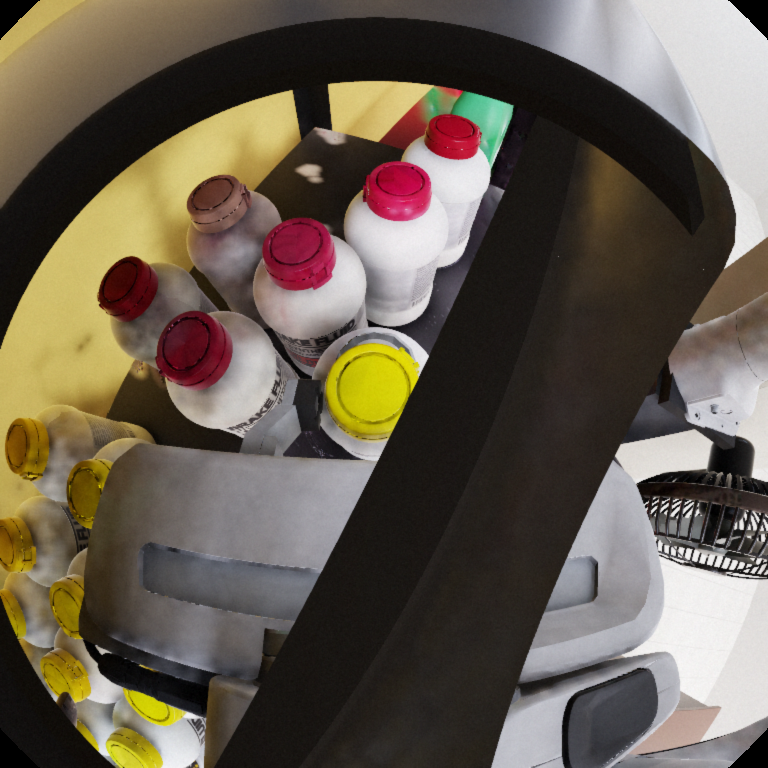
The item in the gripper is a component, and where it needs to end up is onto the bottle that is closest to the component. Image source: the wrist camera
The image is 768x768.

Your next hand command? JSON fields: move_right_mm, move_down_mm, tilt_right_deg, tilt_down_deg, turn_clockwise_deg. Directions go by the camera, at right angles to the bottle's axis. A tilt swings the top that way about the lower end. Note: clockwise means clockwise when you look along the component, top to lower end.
{"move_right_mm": 0.1, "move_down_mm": -13.0, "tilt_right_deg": -1, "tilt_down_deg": 0, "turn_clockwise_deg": 0}
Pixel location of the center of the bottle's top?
[375, 368]
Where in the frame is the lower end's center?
[374, 394]
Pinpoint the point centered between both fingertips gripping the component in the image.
[373, 388]
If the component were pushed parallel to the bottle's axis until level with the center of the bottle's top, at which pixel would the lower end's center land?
[374, 395]
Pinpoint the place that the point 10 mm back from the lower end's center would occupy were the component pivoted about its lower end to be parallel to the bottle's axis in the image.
[374, 389]
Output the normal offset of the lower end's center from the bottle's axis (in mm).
13.0
